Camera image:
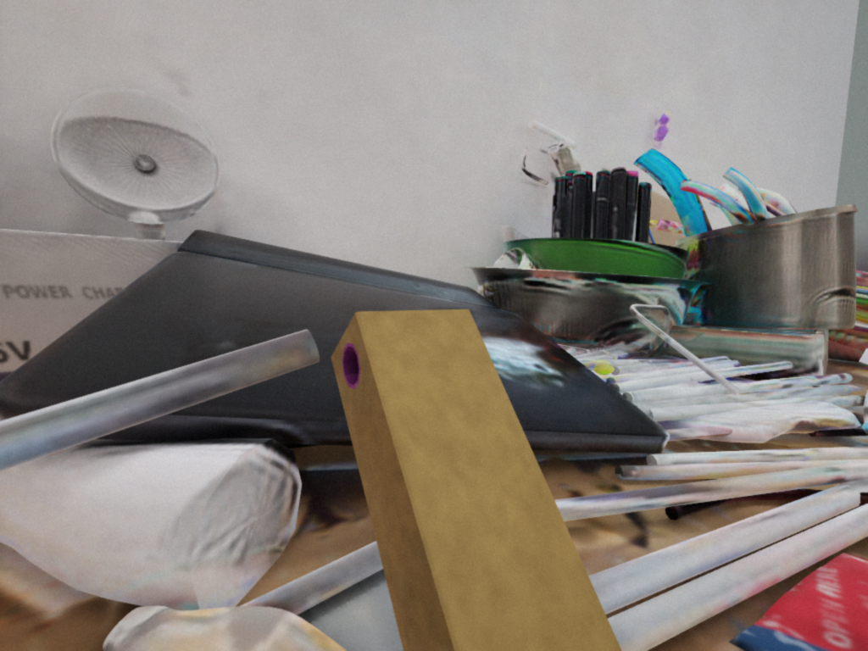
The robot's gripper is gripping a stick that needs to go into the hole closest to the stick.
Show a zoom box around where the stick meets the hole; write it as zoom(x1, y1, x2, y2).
zoom(120, 210, 390, 480)
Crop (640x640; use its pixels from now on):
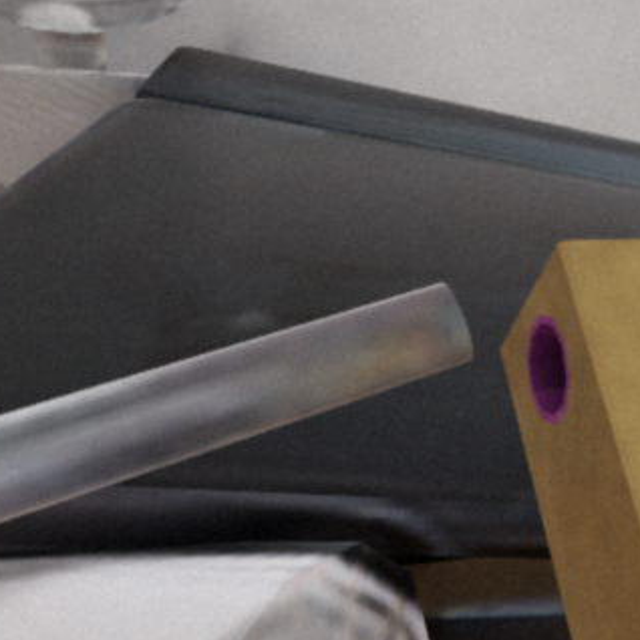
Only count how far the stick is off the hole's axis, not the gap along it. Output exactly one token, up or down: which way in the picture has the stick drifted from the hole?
up
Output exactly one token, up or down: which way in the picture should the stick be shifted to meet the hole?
down
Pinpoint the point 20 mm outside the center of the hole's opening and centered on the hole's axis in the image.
(293, 395)
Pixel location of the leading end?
(458, 320)
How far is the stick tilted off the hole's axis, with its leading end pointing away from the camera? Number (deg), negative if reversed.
-6.2
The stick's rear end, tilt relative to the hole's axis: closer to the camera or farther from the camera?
Farther
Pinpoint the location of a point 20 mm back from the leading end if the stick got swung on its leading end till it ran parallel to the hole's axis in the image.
(184, 339)
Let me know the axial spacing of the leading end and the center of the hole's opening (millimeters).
6.7 mm
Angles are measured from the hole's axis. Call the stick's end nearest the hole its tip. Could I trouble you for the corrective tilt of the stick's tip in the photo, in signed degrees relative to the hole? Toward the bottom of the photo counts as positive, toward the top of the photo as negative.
+14.1°
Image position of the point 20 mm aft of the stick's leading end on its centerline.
(197, 405)
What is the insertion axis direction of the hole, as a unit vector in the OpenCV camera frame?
[0.83, -0.04, 0.56]
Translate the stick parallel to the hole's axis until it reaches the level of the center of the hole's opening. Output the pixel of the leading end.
(533, 315)
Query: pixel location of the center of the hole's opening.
(547, 369)
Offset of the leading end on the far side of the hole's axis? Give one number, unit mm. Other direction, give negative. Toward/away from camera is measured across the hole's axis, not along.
2.2
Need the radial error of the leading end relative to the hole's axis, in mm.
5.3 mm
